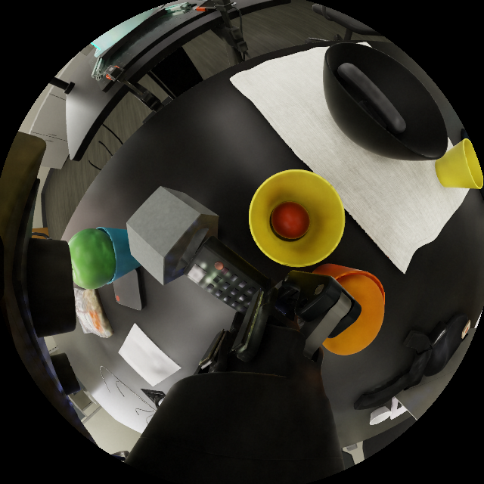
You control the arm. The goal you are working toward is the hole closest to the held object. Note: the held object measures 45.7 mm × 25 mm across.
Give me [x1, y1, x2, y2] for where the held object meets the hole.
[160, 180, 300, 320]
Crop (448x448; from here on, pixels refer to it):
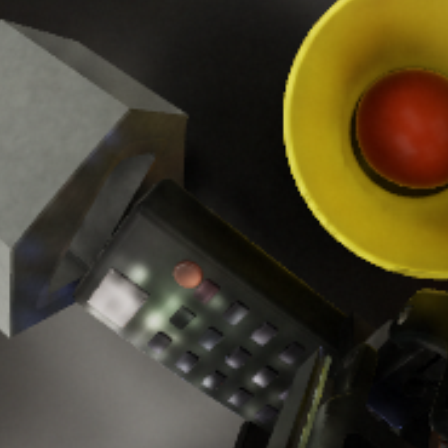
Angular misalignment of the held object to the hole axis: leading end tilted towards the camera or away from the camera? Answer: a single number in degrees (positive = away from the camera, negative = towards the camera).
-14
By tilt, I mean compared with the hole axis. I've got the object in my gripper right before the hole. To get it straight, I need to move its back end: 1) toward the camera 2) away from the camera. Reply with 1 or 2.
1
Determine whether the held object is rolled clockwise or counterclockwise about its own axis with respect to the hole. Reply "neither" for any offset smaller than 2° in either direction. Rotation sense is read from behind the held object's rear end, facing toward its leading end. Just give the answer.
counterclockwise
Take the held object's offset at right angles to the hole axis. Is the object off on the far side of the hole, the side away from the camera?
Yes
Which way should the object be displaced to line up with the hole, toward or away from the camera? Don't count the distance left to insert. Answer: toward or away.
toward
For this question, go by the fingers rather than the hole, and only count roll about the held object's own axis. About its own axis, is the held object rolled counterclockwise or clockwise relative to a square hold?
counterclockwise
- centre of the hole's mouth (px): (100, 223)
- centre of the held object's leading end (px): (114, 236)
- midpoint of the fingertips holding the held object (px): (318, 385)
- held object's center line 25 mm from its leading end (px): (178, 285)
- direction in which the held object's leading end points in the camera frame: [-0.78, -0.62, -0.12]
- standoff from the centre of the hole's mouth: 4 mm
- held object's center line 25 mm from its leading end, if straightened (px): (179, 284)
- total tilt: 14°
